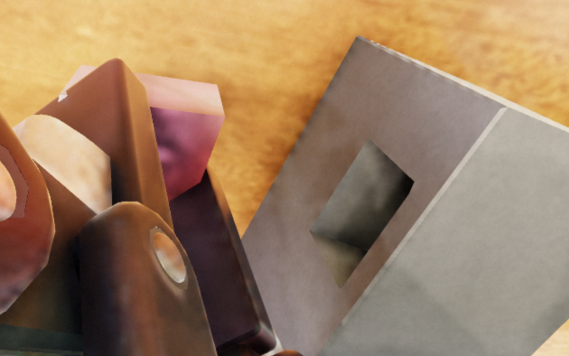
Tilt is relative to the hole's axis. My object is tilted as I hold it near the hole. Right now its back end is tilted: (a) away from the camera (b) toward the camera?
a
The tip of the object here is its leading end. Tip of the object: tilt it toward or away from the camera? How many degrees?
Away, 4°
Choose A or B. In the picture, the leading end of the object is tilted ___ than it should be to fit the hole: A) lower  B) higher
B
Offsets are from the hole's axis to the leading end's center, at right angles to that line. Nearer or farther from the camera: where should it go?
nearer
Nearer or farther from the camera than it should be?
farther
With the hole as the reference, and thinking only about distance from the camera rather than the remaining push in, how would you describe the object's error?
Further from the camera than the target
